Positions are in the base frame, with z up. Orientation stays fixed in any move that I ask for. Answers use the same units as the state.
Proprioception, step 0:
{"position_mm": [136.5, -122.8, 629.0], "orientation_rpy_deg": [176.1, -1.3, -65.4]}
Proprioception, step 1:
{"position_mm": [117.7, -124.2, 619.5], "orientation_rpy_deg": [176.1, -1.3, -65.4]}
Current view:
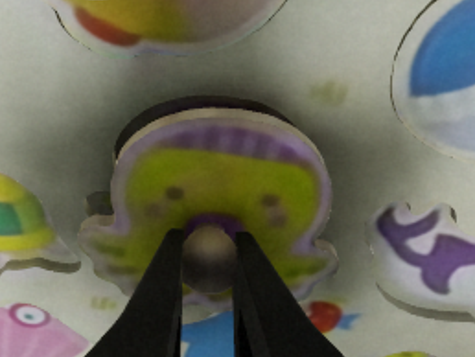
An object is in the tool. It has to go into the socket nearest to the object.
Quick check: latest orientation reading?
[176.1, -1.3, -65.4]
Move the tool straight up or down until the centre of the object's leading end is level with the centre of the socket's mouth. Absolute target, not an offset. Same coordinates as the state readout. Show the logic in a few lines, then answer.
Now at [117.7, -124.2, 619.5]
Move by [0.0, 0.0, -12.5]
x: 117.7 + 0.0 = 117.7
y: -124.2 + 0.0 = -124.2
z: 619.5 - 12.5 = 607.0
Answer: [117.7, -124.2, 607.0]
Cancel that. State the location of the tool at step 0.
[136.5, -122.8, 629.0]
